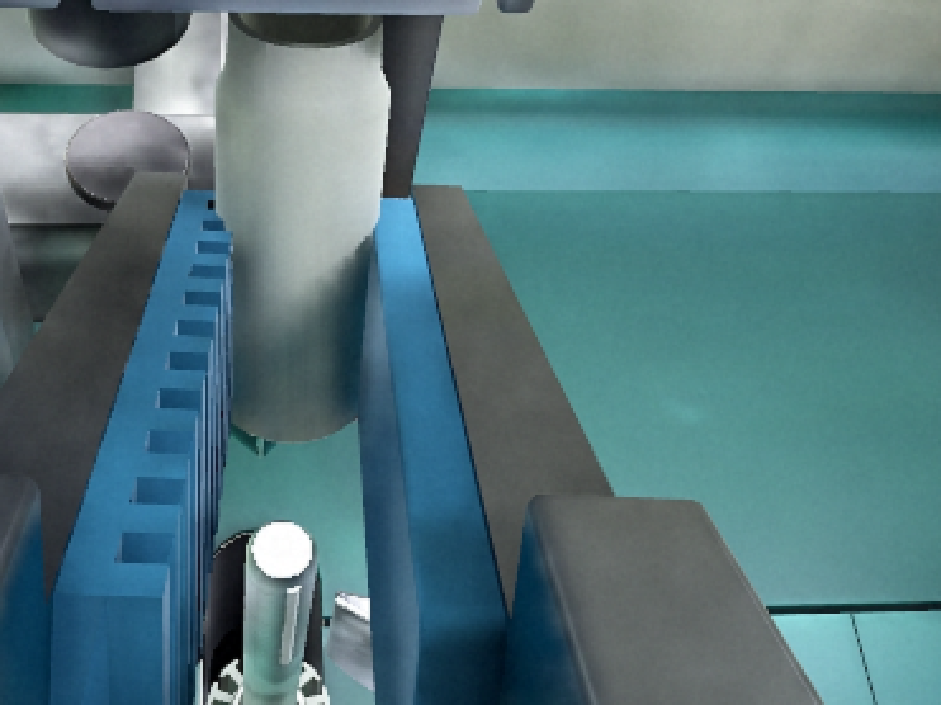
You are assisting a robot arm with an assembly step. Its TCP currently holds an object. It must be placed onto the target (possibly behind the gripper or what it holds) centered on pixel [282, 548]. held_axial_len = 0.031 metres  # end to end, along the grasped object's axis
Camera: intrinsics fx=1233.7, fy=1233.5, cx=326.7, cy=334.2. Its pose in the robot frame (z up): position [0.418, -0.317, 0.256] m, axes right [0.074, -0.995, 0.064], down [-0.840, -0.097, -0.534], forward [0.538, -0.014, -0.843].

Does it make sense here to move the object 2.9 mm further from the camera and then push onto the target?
Not yet. Tilt the object's rear end 18.9° nearer to the camera, pivoting on its lower end. Then make that move, and slide it straight on.

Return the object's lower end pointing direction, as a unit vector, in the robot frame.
[-0.32, -0.03, -0.95]

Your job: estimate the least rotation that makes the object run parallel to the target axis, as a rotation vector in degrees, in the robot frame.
[2, -19, 0]

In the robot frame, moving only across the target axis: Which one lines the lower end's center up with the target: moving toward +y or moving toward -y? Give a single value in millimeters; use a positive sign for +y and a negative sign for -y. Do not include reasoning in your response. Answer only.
-0.4

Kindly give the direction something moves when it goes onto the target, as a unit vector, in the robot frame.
[0.00, 0.00, -1.00]
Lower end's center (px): (289, 396)
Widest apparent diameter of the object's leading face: 146 px
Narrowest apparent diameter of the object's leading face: 97 px
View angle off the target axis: 22.5°
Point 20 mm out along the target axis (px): (290, 460)
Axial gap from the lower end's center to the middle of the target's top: 36.4 mm
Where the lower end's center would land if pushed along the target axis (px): (275, 575)
